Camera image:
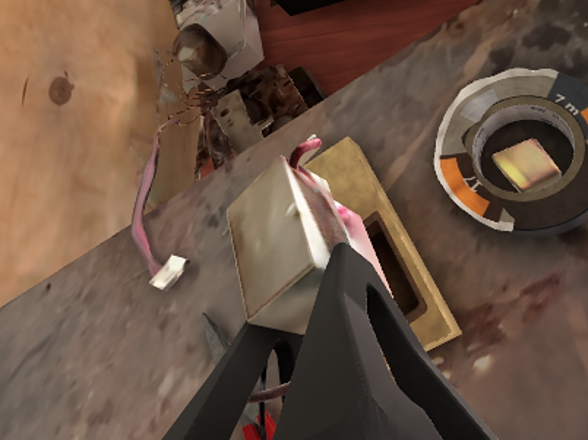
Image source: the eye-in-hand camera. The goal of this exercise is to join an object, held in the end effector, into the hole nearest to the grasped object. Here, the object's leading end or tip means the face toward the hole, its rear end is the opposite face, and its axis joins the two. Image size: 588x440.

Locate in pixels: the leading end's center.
[355, 272]
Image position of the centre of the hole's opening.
[374, 277]
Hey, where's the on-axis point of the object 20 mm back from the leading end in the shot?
[321, 260]
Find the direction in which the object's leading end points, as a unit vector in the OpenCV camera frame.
[0.64, 0.37, 0.67]
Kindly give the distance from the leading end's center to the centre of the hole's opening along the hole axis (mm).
18.7
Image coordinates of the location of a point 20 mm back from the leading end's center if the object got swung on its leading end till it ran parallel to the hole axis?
[331, 265]
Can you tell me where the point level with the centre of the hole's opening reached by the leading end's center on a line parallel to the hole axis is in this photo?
[373, 277]
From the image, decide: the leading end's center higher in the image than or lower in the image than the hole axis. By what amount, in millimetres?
0.3 mm lower
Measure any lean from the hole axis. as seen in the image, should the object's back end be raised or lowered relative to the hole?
it should be lowered.
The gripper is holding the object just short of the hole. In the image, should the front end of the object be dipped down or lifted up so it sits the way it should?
up
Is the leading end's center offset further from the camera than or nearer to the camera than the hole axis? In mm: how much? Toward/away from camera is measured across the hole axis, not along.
0.4 mm further
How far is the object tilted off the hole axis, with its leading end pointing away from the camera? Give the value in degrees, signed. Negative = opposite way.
-13
